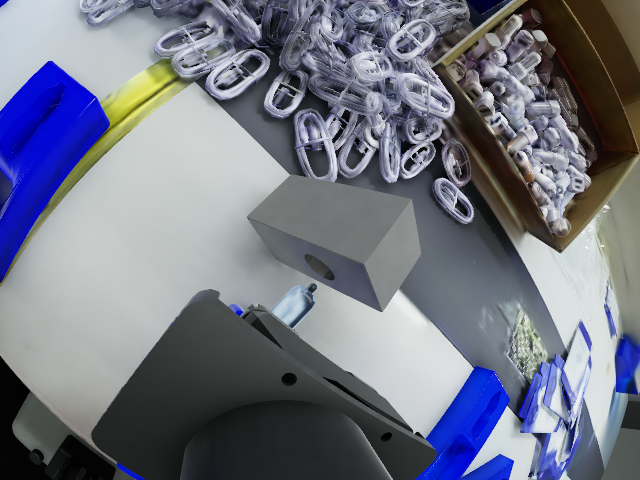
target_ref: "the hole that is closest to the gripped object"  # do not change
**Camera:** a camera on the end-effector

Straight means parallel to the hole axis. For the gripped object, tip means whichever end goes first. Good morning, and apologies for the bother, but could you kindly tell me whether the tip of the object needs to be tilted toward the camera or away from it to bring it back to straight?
Away

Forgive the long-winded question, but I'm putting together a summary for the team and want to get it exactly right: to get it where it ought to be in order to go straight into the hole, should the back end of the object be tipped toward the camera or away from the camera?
Toward

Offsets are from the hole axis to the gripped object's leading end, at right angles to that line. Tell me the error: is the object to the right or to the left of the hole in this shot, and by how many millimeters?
To the right, 4.9 millimeters

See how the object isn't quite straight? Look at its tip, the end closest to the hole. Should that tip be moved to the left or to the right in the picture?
Left

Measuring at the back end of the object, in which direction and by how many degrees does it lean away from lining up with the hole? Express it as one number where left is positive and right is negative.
+4°

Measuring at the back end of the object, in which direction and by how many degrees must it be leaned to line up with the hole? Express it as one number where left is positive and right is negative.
-4°
